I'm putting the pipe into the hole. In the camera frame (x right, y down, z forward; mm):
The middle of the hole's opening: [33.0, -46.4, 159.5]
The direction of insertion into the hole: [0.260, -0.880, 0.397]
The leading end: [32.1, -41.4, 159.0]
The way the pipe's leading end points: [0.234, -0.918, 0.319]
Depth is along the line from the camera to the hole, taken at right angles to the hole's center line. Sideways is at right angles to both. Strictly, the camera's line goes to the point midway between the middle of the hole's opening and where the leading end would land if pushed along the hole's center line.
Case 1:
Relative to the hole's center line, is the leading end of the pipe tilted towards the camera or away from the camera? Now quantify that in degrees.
5° towards

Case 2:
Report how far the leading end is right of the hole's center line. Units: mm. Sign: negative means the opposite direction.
+0.3

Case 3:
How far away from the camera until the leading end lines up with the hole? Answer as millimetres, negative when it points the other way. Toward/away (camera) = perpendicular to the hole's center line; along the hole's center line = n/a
-1.6

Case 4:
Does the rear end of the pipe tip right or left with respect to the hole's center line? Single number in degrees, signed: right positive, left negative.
+1
